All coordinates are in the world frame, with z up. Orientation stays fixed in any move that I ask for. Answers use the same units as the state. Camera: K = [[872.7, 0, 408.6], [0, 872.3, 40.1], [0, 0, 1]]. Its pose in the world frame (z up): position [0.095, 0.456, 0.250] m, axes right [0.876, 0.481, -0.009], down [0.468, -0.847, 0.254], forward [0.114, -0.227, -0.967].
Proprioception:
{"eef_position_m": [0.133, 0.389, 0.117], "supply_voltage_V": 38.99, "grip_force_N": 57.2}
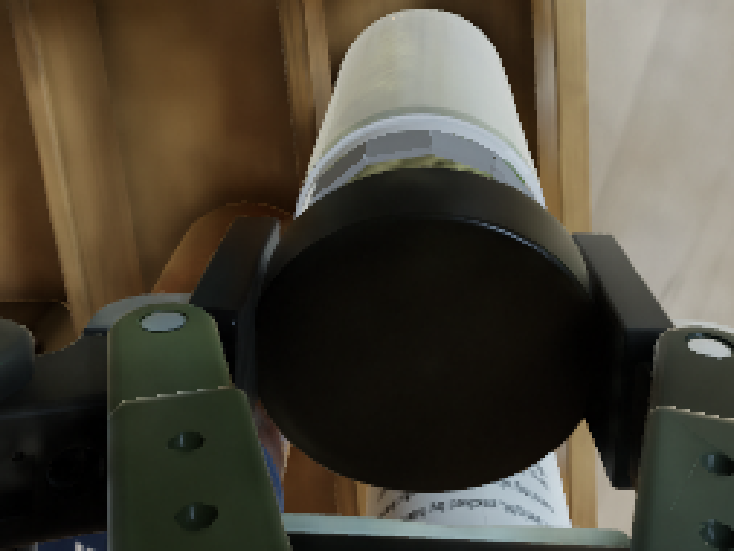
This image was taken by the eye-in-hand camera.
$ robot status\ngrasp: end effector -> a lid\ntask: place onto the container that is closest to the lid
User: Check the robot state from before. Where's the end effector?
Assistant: [0.133, 0.389, 0.117]
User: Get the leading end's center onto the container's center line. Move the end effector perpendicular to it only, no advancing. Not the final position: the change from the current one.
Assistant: [0.000, -0.002, 0.000]
